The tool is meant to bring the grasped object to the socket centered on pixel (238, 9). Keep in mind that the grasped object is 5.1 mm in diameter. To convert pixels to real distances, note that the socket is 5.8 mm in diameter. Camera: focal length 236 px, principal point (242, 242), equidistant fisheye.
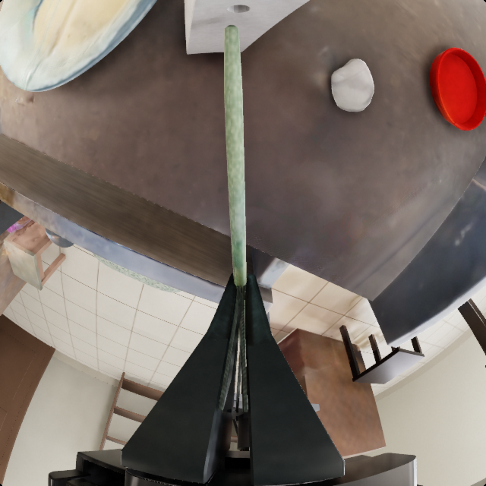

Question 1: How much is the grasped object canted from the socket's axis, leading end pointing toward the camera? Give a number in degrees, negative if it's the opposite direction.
0
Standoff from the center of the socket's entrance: 3.3 mm
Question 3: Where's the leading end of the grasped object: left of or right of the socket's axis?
Left
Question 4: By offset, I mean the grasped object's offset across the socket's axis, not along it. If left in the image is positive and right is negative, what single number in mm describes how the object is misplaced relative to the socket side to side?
+2.3 mm
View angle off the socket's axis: 66°
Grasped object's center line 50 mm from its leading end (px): (236, 185)
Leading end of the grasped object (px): (231, 25)
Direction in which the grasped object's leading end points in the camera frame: [-0.02, -0.84, -0.53]
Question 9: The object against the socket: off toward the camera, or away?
away
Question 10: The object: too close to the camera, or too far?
Too far
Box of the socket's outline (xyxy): [227, 4, 250, 12]
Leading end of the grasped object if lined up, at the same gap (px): (239, 18)
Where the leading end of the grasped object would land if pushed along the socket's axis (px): (230, 16)
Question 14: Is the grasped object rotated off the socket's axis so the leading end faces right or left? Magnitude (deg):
Right, 1°
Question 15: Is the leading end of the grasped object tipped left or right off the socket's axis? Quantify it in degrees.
Right, 1°
